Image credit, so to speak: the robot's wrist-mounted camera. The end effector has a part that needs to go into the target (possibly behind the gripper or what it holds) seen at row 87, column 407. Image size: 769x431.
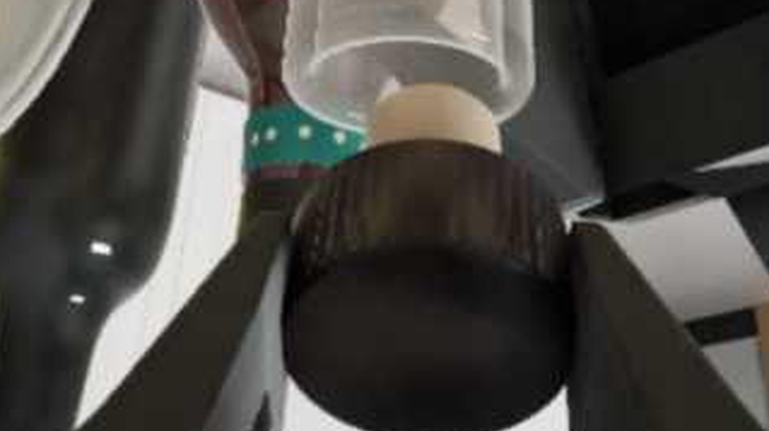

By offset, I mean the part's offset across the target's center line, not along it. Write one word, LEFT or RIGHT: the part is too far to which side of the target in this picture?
RIGHT
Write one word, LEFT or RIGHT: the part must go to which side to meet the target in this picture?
LEFT
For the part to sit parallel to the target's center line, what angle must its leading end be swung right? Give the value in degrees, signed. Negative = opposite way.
0
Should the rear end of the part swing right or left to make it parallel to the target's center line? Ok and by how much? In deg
0°
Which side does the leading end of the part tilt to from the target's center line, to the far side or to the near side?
far side
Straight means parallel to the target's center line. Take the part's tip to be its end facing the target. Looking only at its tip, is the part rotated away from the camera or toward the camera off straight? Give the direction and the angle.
Away from the camera, 23°
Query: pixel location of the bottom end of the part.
(432, 130)
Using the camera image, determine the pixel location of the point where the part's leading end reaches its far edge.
(430, 180)
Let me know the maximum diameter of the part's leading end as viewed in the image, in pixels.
133 px
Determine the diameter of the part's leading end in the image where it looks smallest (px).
100 px
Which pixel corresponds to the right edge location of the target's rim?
(504, 90)
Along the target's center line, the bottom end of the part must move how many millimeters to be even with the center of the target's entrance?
5 mm
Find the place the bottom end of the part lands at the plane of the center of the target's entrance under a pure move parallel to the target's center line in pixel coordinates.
(432, 87)
